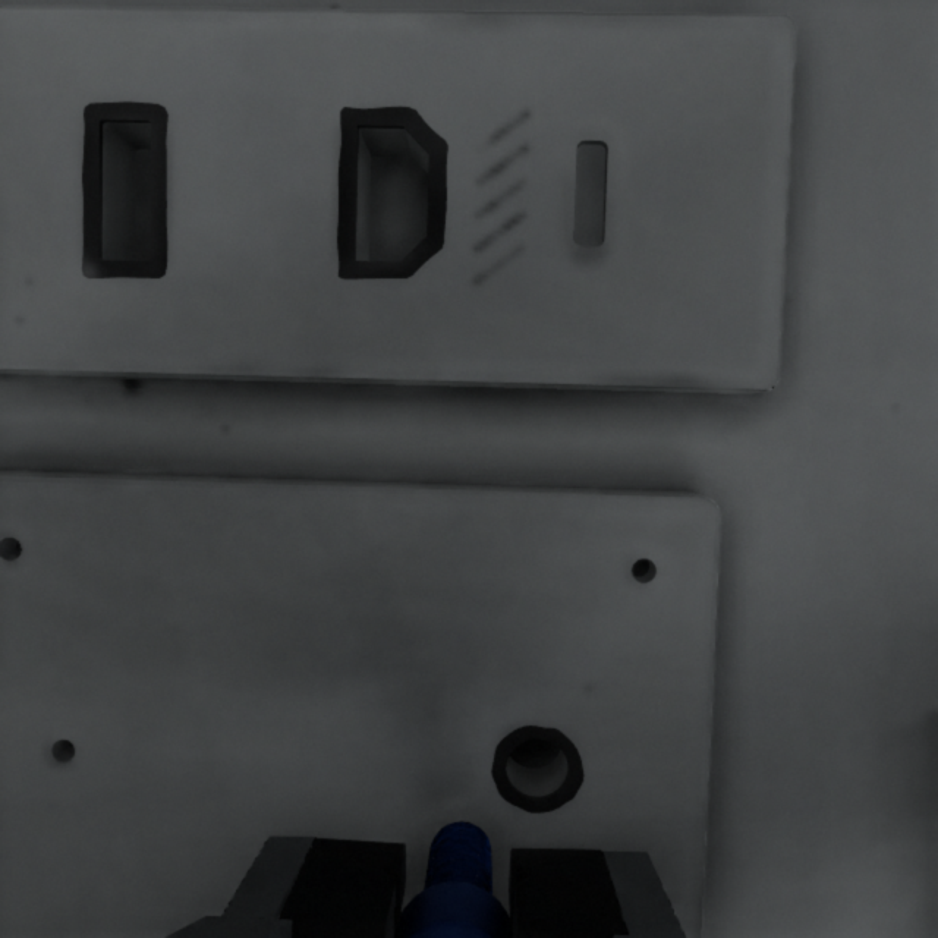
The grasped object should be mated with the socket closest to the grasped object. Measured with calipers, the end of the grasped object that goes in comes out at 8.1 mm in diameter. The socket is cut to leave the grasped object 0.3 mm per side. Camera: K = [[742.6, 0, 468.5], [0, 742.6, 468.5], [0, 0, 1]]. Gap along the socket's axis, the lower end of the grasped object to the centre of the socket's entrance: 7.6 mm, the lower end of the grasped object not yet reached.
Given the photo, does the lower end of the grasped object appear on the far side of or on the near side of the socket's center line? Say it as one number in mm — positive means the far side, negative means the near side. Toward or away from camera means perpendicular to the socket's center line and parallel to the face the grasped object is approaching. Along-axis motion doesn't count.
7.4
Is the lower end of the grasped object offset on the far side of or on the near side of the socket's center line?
Far side
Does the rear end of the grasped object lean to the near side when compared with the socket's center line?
Yes
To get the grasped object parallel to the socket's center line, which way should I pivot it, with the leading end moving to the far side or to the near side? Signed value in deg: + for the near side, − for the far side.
4.9
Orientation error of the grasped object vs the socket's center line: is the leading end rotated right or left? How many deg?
Left, 0.6°
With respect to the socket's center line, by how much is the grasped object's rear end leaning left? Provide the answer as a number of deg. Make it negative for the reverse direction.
-0.6
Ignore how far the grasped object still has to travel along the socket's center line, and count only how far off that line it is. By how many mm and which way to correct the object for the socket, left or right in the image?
10.7 mm right
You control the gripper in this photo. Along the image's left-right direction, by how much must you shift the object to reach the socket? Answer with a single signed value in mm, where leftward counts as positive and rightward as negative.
-10.7 mm
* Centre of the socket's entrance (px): (537, 769)
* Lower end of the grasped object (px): (460, 850)
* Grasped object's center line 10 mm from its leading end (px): (458, 890)
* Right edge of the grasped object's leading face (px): (492, 850)
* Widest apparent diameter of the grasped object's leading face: 63 px
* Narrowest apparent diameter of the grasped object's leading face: 60 px
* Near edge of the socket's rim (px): (536, 738)
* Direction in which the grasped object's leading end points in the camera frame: [0.02, 0.04, 1.00]
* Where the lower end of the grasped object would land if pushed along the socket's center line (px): (463, 821)
